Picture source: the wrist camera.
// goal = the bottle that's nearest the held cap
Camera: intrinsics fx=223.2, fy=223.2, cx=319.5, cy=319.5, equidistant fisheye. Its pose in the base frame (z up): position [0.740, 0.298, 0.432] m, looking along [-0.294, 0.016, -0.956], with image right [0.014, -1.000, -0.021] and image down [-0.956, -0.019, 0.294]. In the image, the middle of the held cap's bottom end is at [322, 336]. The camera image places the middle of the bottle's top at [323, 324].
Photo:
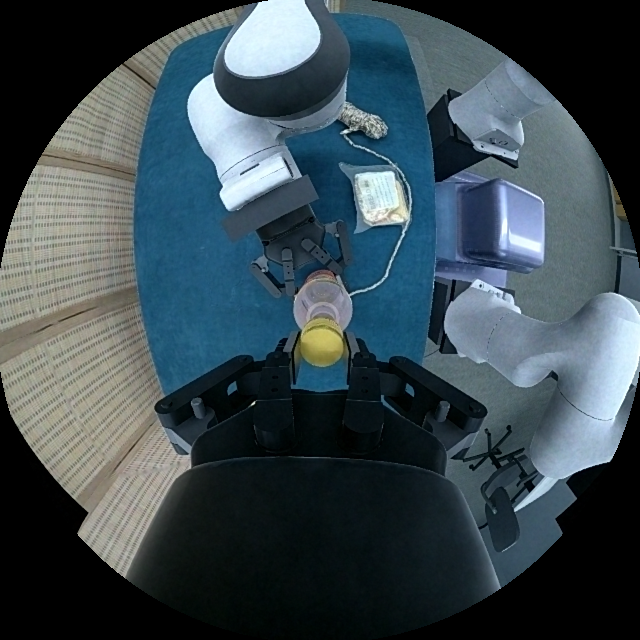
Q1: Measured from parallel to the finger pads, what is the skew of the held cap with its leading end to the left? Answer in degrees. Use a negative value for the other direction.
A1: 0
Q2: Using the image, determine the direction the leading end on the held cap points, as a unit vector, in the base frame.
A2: [0.00, 0.01, -1.00]
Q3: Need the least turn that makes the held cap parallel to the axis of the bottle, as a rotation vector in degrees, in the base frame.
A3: [0, 0, 0]
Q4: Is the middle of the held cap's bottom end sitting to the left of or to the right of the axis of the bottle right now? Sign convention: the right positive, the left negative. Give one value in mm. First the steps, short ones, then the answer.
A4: Leading end at [322, 336], bottle at [323, 324]
Gap along the axis ≈ 35.2 mm
Pushed straight on, it lands at [322, 322]
Its miss has a component of 0.6 px to the left
Scale that way ≈ 1.12 px/mm
Offset = 0.6 / 1.12 = 0.5 mm
Answer: -0.5
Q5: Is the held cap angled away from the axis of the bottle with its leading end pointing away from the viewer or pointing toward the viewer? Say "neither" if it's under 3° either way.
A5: neither
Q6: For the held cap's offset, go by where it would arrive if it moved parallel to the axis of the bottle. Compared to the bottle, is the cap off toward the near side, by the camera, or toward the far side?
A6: Toward the near side, 2.3 mm.
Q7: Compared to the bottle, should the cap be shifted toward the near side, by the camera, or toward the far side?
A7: Toward the far side, 2.3 mm.
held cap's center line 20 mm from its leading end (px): [321, 347]
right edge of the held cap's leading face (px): [342, 337]
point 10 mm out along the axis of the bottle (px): [322, 328]
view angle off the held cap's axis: 21°
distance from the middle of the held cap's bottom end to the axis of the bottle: 2.3 mm
